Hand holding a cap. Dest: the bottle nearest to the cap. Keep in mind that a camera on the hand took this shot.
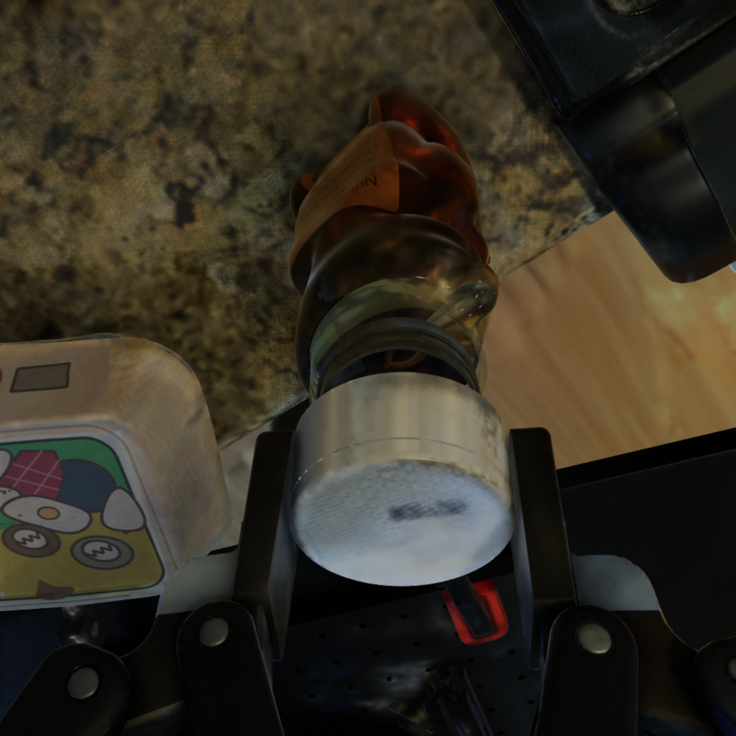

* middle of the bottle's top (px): (398, 414)
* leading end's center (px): (400, 446)
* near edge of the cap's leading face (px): (395, 371)
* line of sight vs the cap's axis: 50°
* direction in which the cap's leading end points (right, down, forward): [0.01, -0.70, 0.71]
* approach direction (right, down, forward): [0.00, -0.53, 0.85]
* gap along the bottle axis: 13 mm
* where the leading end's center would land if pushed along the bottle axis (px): (398, 408)

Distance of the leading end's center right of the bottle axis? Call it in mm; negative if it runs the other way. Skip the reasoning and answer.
0

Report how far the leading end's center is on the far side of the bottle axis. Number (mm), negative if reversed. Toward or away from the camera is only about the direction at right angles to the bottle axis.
-2

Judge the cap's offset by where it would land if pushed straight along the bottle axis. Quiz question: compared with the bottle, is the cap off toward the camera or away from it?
Toward it

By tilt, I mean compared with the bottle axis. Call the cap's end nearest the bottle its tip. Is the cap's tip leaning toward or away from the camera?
It's leaning toward the camera.

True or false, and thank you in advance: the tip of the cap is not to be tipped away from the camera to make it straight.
False

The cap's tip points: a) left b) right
b

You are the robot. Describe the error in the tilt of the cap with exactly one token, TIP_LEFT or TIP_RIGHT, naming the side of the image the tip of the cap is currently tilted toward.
TIP_RIGHT
